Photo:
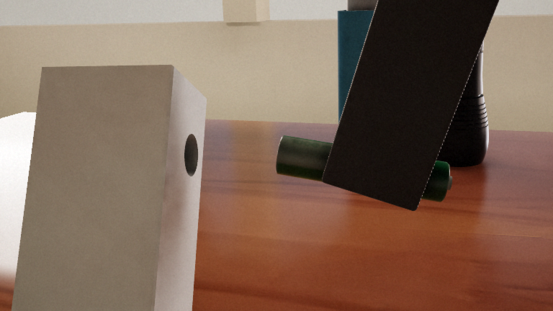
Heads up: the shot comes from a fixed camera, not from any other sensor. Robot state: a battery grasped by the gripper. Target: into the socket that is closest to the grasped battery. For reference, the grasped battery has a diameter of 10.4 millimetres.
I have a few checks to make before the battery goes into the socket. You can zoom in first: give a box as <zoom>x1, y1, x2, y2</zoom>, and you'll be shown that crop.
<zoom>140, 50, 340, 250</zoom>
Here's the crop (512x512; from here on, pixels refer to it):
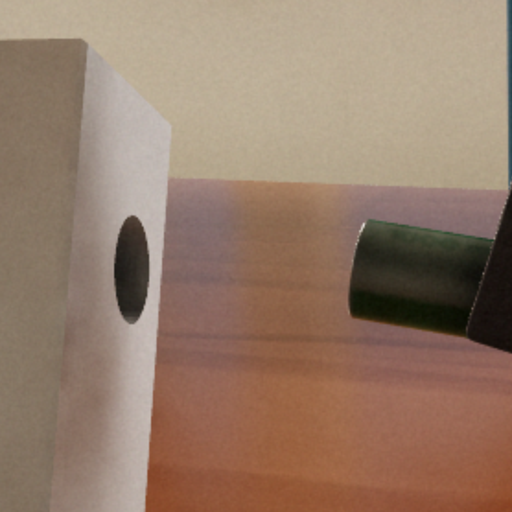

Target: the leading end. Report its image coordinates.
x=356, y=268

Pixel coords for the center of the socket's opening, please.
x=132, y=269

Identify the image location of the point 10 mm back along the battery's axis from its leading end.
x=452, y=284

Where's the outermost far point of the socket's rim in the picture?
x=149, y=269

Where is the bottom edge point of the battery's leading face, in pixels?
x=348, y=317

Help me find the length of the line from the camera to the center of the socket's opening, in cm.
16.0 cm

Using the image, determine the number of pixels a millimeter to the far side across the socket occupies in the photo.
3.0

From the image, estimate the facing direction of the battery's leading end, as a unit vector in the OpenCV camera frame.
[-0.98, -0.17, 0.12]

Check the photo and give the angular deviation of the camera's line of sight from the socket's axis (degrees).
71°

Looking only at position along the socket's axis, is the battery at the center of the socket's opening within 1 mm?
No

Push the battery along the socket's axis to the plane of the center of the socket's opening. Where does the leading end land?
x=132, y=265

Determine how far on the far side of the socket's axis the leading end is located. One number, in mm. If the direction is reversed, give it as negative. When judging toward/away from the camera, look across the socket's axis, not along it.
-0.2

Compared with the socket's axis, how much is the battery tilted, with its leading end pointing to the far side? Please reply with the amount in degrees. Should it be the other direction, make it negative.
-3

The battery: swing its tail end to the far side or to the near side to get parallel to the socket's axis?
Near side

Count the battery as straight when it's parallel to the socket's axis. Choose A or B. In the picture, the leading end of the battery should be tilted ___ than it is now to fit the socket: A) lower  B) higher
A

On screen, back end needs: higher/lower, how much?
Higher, 9°
